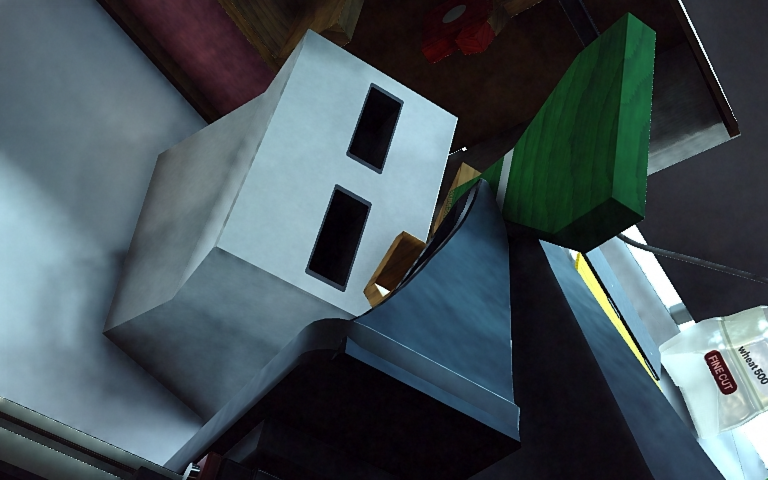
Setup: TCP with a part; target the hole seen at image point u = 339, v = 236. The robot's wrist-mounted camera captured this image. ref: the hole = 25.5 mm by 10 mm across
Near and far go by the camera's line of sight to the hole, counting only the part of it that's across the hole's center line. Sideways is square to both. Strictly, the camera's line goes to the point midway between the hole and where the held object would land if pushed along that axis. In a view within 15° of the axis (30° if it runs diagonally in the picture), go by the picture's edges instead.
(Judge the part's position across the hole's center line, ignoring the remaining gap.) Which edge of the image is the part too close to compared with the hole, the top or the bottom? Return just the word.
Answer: bottom

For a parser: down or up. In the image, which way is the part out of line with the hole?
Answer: down
